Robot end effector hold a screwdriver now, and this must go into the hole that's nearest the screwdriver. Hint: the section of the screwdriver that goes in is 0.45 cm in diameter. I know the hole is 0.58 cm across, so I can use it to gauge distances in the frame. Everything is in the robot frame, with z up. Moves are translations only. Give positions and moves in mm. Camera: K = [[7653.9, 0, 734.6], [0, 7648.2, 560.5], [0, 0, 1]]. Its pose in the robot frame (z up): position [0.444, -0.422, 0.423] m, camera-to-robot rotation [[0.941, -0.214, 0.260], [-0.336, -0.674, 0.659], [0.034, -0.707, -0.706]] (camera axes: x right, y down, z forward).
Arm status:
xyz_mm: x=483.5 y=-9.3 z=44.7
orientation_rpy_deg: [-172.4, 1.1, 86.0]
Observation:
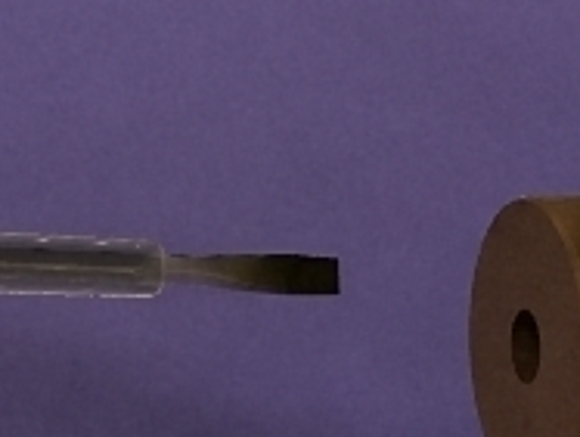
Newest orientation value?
[-172.4, 1.1, 86.0]
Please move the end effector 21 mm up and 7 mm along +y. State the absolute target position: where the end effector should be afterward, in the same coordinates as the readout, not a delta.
x=483.5 y=-2.3 z=65.7
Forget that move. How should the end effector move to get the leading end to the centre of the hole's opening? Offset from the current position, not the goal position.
x=12.3 y=-8.2 z=-3.4
